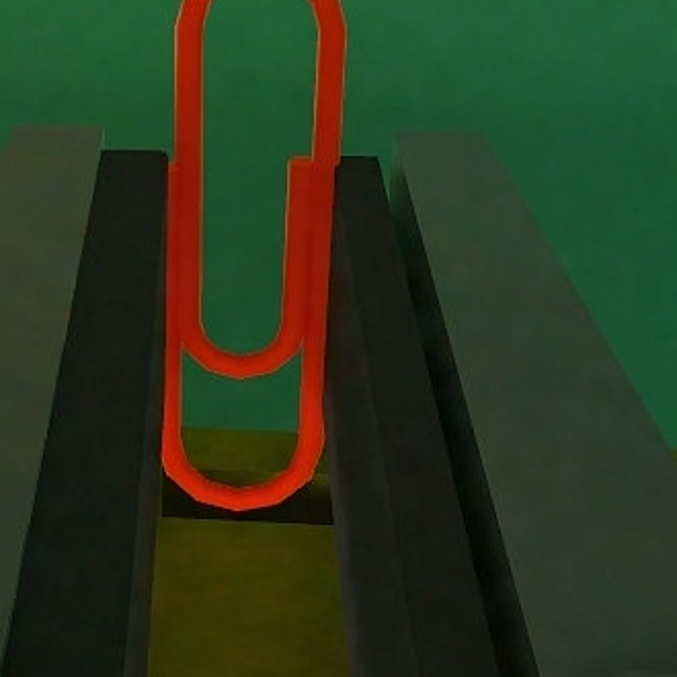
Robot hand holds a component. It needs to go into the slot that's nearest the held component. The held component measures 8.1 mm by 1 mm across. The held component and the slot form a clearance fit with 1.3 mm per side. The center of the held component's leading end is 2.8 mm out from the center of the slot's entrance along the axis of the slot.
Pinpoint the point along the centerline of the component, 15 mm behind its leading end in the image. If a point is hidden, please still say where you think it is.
(245, 224)
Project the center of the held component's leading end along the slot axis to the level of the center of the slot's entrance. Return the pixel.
(235, 551)
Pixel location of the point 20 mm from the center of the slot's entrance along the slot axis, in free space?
(277, 167)
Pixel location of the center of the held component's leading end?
(237, 510)
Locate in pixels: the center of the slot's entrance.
(258, 496)
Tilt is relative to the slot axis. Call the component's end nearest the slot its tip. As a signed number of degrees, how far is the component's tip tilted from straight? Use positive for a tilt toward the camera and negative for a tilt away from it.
+11.5°
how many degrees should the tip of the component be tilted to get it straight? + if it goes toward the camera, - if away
-11.5°
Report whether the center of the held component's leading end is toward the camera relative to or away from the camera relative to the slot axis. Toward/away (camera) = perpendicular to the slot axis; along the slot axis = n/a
toward
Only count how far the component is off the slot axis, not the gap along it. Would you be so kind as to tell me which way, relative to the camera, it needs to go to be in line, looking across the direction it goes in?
Away from the camera
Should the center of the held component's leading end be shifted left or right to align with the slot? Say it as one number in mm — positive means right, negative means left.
1.0
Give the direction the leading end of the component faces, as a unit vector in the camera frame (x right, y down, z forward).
[0.00, 0.92, 0.40]
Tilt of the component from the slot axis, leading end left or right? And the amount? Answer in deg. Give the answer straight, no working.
1.3° right
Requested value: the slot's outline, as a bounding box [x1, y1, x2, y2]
[153, 467, 364, 526]
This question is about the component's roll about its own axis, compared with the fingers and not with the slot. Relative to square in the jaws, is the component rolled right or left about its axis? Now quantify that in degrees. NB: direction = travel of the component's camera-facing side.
1.0° left
